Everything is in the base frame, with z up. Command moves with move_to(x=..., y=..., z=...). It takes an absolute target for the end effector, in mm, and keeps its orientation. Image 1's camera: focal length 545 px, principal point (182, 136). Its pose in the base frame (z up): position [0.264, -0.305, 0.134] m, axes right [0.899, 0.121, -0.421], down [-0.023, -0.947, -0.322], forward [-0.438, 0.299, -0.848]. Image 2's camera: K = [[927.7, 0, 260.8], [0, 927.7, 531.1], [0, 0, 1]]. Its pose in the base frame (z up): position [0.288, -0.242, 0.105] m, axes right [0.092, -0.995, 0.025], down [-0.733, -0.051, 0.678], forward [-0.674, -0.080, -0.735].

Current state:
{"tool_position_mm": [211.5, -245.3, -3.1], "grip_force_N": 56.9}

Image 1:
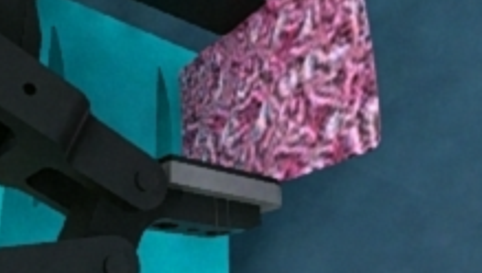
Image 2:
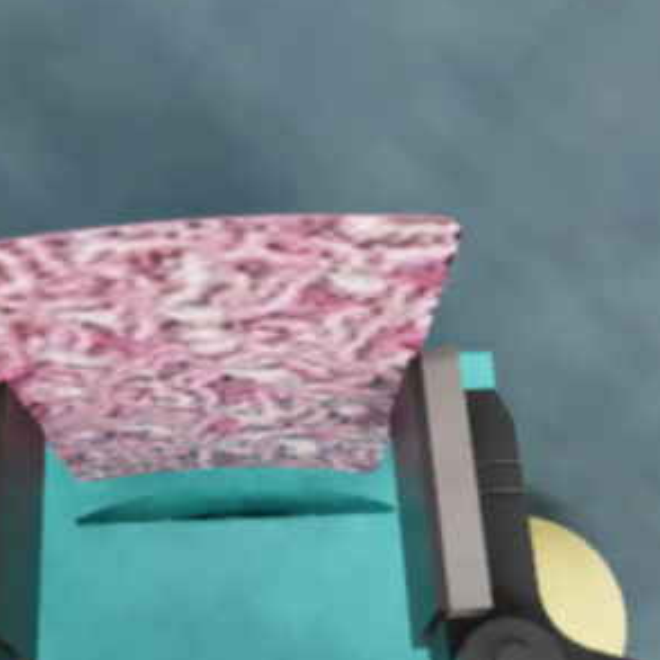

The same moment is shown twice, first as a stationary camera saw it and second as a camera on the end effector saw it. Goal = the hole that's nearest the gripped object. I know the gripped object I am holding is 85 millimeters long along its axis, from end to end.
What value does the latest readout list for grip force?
56.9 N
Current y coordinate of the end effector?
-245.3
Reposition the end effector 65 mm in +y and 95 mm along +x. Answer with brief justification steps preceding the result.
Now at [211.5, -245.3, -3.1]
Move by [95.0, 65.0, 0.0]
x: 211.5 + 95.0 = 306.5
y: -245.3 + 65.0 = -180.3
z: -3.1 + 0.0 = -3.1
Answer: move_to(x=306.5, y=-180.3, z=-3.1)
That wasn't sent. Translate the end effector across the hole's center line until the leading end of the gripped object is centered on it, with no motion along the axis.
move_to(x=209.6, y=-246.4, z=1.0)
